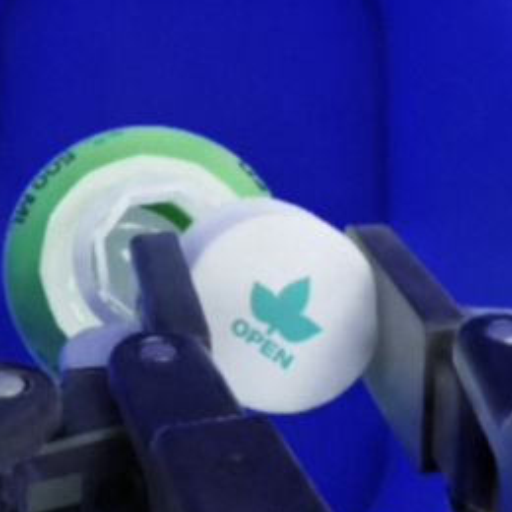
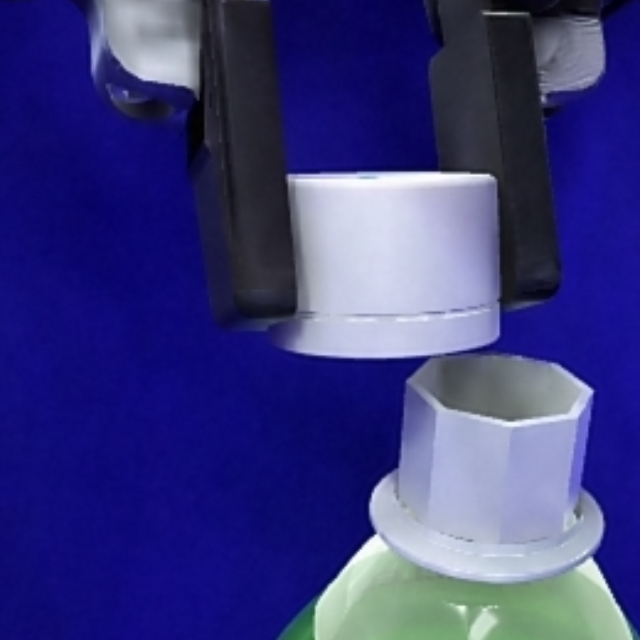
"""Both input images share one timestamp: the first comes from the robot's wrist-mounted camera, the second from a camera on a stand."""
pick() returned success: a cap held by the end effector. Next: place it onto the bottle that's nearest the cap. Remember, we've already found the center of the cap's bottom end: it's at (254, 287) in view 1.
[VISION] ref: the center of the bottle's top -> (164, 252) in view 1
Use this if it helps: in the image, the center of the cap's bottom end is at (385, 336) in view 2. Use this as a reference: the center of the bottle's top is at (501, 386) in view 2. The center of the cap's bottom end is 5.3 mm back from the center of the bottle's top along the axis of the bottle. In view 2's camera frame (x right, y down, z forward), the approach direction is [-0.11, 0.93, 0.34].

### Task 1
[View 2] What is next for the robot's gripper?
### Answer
Swing the cap's rear end 6 deg right and 11 deg closer to the camera, pivoting on its leading end. Shift the cap 15.6 mm right. Then push it straight on.
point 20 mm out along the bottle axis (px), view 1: (173, 244)
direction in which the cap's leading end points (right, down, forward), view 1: [0.01, -0.02, 1.00]
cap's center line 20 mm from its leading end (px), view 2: (381, 181)
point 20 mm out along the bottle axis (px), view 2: (517, 240)
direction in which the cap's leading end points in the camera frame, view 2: [0.00, 0.99, 0.17]
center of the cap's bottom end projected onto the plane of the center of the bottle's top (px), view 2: (383, 374)
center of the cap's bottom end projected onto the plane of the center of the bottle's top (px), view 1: (249, 287)
